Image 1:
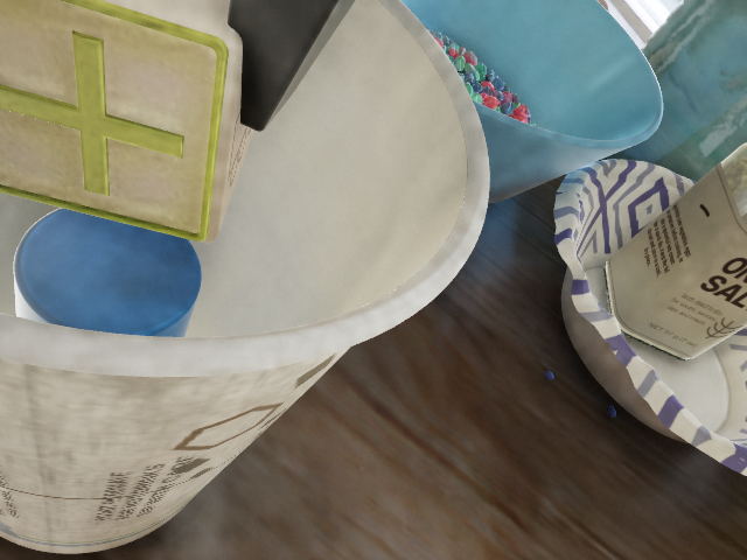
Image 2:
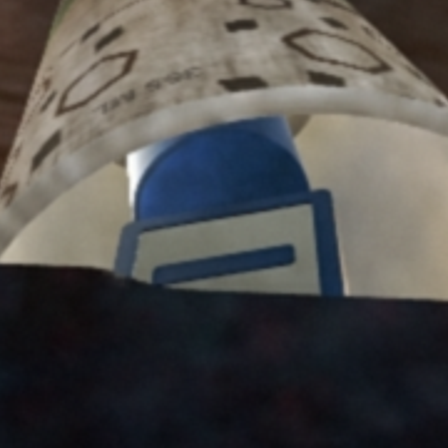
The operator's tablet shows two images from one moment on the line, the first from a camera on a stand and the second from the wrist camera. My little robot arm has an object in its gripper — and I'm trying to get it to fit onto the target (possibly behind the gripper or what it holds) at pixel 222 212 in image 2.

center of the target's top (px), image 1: [113, 262]
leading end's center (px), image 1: [137, 149]
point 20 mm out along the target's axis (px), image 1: [125, 180]
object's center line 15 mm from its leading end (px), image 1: [139, 56]
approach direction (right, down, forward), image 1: [-0.39, 0.58, 0.71]
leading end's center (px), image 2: [244, 294]
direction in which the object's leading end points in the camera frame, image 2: [0.02, -0.44, 0.90]
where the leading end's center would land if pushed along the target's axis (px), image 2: [223, 202]
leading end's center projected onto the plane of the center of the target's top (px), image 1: [120, 256]
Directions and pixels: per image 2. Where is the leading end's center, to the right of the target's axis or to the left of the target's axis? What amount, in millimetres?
1 mm right
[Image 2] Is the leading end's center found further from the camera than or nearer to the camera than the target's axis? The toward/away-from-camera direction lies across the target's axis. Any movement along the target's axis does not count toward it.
nearer
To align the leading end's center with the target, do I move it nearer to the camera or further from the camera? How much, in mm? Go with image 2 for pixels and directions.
2 mm further
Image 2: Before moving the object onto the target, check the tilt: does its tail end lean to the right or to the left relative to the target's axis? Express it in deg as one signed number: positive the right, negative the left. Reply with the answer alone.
-6
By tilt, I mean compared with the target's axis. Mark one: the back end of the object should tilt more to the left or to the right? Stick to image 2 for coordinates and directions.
right
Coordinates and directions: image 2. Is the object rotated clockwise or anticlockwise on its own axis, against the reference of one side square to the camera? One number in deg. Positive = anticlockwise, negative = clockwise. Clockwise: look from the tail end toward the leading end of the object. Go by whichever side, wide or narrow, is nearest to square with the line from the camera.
+7
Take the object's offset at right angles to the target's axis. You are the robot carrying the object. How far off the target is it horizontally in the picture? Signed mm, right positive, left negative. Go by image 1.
+1 mm
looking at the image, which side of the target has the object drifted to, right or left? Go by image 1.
right
